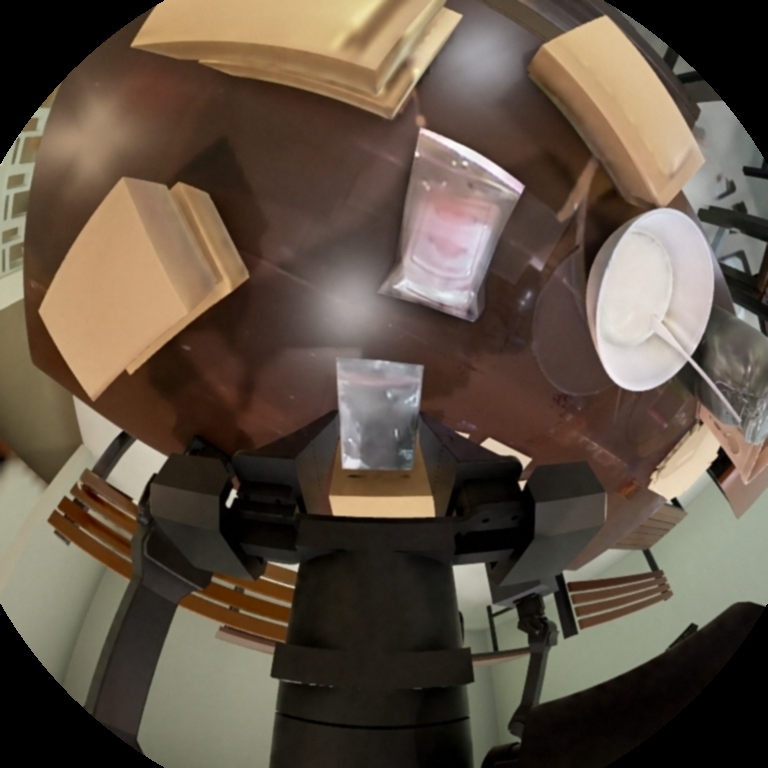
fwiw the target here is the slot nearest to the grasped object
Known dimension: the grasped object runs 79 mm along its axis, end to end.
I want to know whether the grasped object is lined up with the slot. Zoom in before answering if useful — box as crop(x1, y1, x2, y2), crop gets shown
crop(240, 350, 460, 570)
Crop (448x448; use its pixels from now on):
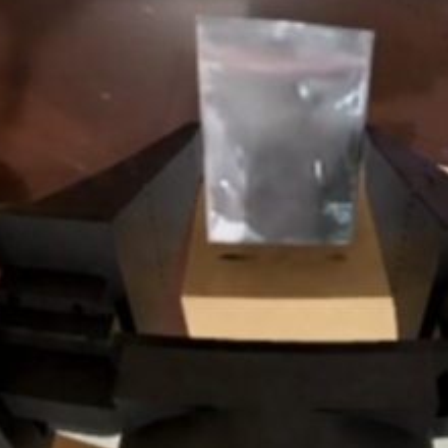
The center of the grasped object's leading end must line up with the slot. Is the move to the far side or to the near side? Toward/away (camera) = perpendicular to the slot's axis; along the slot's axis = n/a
Far side
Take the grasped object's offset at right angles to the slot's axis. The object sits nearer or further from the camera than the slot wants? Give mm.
Nearer, 16.3 mm.
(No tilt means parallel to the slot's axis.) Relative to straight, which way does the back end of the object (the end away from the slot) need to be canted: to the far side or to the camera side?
Camera side
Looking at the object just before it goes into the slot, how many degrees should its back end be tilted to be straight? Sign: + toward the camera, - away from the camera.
+8°
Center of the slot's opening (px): (281,258)
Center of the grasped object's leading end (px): (279,244)
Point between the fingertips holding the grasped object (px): (284,133)
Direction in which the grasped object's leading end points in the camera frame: [-0.01, 0.92, 0.40]
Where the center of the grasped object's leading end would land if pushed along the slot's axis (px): (281,291)
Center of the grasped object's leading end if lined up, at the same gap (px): (280,209)
